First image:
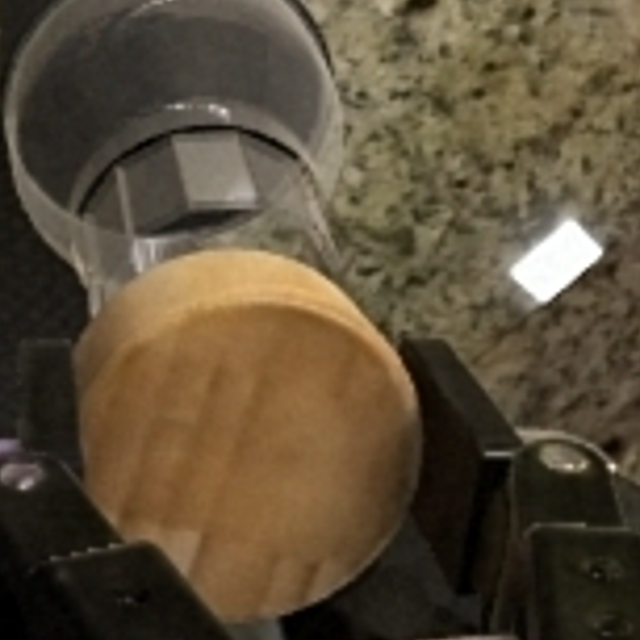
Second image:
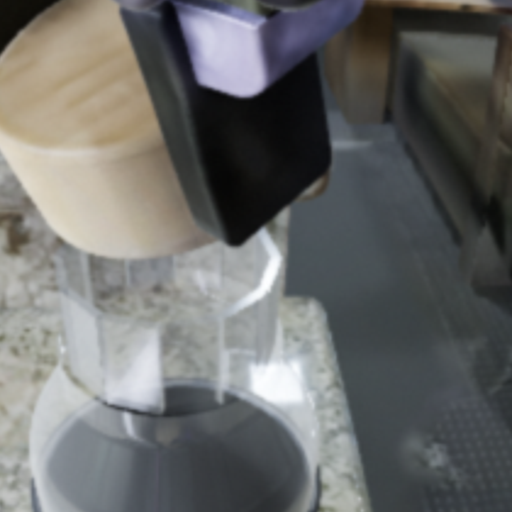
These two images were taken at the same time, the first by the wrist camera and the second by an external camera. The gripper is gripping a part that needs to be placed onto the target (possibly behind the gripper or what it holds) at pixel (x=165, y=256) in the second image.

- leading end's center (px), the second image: (173, 146)
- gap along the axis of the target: 23.8 mm
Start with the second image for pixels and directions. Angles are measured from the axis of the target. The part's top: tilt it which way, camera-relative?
Away from the camera.
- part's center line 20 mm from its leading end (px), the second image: (132, 55)
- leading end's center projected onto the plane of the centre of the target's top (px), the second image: (177, 261)
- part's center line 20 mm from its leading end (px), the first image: (247, 460)
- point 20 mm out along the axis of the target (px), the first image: (238, 385)
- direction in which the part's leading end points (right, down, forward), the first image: [-0.03, -0.26, 0.96]
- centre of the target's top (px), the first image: (218, 303)
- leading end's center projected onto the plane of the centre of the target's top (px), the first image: (201, 306)
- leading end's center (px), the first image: (224, 406)
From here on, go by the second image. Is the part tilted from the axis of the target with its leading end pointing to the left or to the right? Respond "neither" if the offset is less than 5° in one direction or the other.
right
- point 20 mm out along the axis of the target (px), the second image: (161, 162)
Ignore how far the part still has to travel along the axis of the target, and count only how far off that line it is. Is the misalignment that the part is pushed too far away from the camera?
No
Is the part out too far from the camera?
No
